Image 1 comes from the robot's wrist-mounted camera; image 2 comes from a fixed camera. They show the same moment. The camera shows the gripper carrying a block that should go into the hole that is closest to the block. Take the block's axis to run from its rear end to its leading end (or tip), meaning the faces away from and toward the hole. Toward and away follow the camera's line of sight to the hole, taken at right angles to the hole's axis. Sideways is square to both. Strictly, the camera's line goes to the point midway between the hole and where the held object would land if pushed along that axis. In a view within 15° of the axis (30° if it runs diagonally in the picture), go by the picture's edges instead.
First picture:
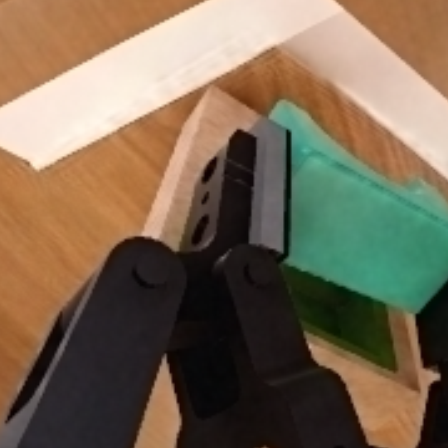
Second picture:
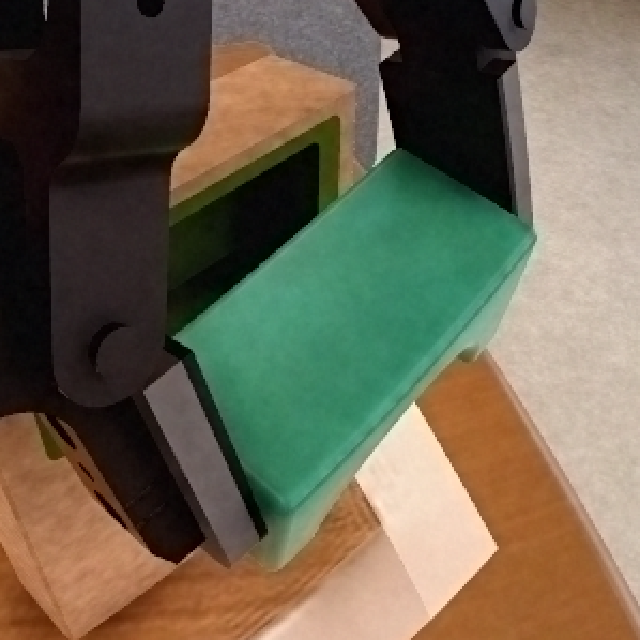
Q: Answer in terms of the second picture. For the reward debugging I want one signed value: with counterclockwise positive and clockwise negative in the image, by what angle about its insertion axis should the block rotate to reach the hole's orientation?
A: -9°
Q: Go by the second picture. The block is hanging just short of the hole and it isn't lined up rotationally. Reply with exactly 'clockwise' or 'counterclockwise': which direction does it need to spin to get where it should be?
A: clockwise
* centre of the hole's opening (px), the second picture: (205, 282)
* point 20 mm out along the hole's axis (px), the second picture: (289, 337)
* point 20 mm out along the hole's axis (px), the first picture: (338, 236)
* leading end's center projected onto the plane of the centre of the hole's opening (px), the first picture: (290, 282)
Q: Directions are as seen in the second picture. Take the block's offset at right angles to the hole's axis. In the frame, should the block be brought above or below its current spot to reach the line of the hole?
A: Below
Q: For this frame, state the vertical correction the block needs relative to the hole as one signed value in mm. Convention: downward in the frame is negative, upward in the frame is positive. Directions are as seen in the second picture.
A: -4 mm
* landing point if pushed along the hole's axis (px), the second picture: (213, 261)
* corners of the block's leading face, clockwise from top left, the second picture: (124, 368), (396, 139), (375, 251), (146, 457)
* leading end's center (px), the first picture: (321, 252)
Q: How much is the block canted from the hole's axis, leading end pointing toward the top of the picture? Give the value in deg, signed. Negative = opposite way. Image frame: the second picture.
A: 5
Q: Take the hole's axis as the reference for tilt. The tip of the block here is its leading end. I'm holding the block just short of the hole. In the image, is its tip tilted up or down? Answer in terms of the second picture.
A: Up
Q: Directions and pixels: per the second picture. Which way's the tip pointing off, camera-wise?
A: Toward the camera.
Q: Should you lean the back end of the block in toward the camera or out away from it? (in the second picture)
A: toward
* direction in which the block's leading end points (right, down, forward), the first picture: [-0.57, 0.76, 0.30]
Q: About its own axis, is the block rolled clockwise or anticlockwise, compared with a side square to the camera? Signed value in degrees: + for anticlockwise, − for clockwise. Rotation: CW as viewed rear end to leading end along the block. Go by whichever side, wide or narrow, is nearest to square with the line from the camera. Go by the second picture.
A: -29
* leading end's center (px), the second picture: (276, 299)
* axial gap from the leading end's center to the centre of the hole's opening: 15 mm
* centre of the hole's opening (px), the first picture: (297, 277)
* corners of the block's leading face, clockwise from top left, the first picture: (222, 182), (380, 254), (416, 318), (235, 247)
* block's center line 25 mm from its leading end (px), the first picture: (375, 183)
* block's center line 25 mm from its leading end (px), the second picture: (396, 392)
